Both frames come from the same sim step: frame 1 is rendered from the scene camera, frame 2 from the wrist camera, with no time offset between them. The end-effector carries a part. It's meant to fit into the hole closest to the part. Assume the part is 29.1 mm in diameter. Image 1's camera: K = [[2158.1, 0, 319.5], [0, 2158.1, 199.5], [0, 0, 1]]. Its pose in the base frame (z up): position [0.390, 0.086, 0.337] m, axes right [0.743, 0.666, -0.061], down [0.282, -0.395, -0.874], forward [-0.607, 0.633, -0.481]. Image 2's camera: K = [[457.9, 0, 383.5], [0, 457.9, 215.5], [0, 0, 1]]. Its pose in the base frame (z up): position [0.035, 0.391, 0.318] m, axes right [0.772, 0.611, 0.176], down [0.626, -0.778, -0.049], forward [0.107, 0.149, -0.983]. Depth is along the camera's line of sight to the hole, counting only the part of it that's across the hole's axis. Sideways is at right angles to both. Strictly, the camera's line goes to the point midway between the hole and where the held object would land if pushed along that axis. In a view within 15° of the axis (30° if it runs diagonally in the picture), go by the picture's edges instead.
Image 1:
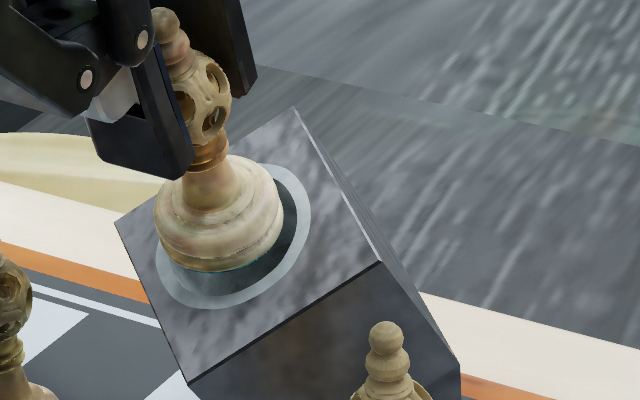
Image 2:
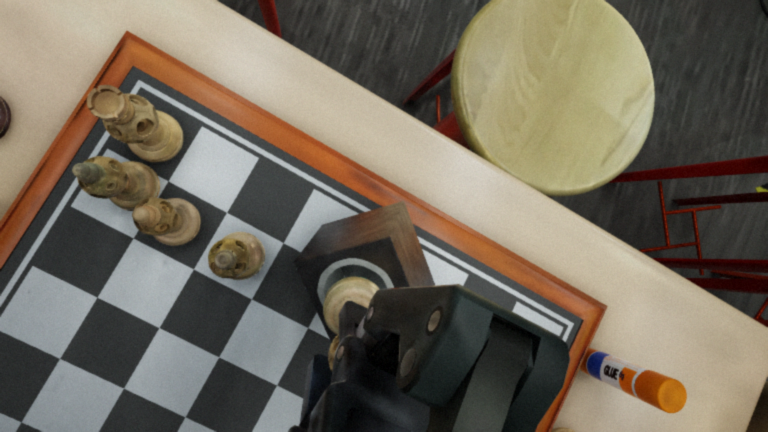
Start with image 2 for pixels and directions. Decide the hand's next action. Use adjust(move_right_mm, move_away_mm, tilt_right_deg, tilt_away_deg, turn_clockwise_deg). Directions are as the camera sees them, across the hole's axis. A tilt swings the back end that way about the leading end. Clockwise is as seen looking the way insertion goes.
adjust(-0.8, -1.4, -11, 11, 0)

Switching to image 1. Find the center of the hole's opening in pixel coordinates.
[232, 234]

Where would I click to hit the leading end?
[223, 227]

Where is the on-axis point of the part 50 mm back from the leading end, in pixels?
[176, 75]

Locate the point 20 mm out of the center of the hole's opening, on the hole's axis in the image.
[193, 188]

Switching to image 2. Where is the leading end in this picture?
[354, 302]

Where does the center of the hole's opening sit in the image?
[356, 294]

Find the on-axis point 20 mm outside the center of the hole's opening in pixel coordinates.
[346, 317]

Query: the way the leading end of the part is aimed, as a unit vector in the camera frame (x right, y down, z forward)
[-0.08, -0.28, 0.96]

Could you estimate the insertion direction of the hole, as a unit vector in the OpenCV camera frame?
[0.18, -0.37, 0.91]

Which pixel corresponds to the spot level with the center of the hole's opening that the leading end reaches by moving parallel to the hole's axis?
[356, 296]

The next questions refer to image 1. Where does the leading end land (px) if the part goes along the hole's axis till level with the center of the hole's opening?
[233, 239]

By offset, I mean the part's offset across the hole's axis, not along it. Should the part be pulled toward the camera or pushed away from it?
pushed

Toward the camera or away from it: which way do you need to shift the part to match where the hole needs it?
Away
